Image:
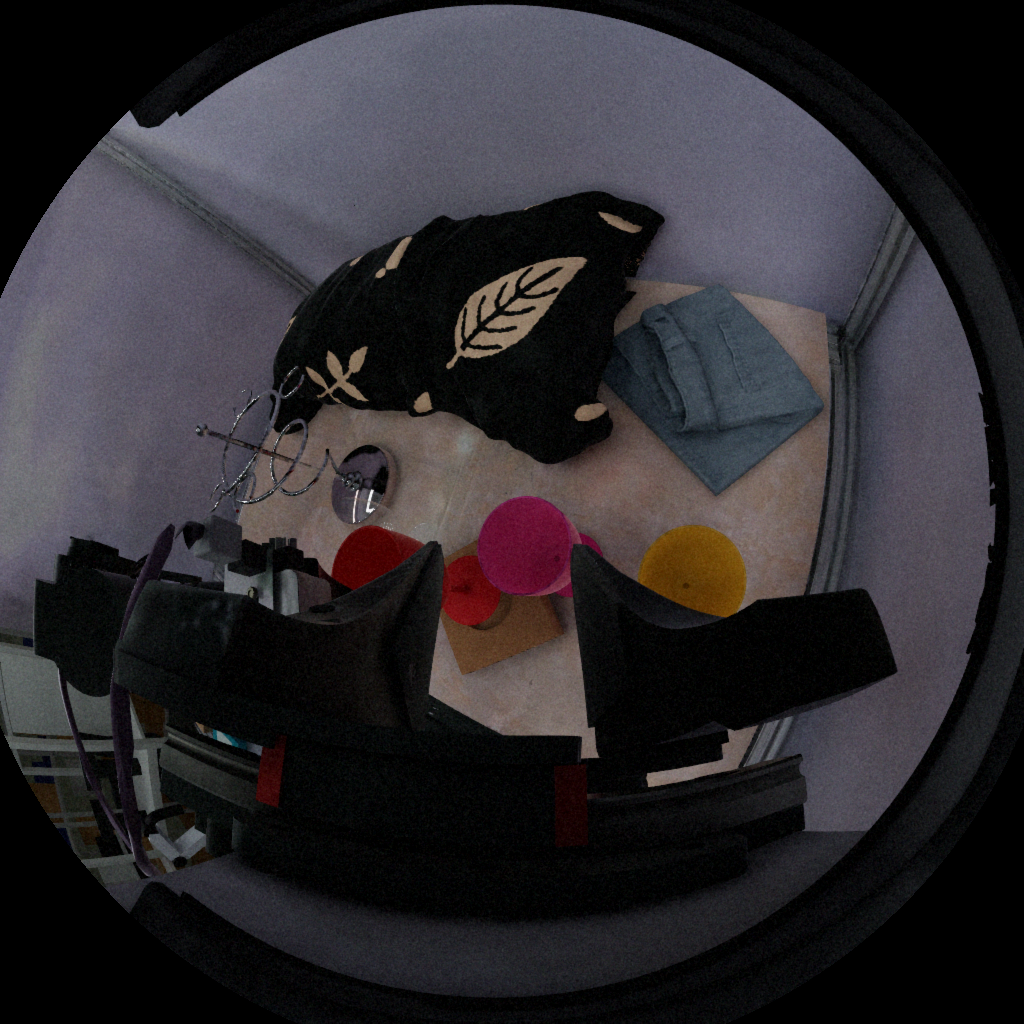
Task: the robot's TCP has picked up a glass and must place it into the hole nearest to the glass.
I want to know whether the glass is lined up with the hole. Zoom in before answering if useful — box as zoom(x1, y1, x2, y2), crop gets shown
zoom(310, 470, 550, 710)
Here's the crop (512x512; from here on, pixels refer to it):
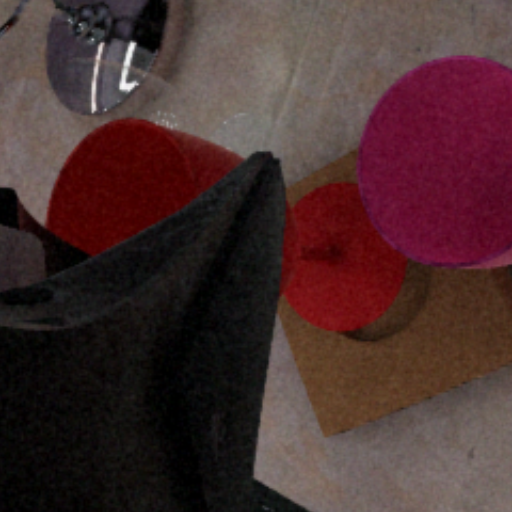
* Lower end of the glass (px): (339, 256)
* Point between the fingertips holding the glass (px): (210, 323)
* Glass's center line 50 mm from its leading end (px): (288, 250)
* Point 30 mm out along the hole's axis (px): (340, 269)
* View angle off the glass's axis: 30°
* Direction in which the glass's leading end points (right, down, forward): [0.39, 0.23, 0.89]
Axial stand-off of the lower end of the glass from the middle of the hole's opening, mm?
Hard to tell at this size: roughly 13 to 62 mm. A closer look would settle it.
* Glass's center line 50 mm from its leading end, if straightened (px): (288, 251)
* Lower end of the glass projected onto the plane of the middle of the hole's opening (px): (374, 259)
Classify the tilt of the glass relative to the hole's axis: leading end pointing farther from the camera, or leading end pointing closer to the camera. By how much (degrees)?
0°
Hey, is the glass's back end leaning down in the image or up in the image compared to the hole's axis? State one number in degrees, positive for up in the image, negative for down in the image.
1
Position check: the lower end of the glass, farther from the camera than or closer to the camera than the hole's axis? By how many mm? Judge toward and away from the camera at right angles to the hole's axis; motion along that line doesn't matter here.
Closer, 5.3 mm
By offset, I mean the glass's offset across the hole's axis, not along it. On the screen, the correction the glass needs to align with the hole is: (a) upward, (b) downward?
(b) downward
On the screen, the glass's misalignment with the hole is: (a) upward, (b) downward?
(a) upward
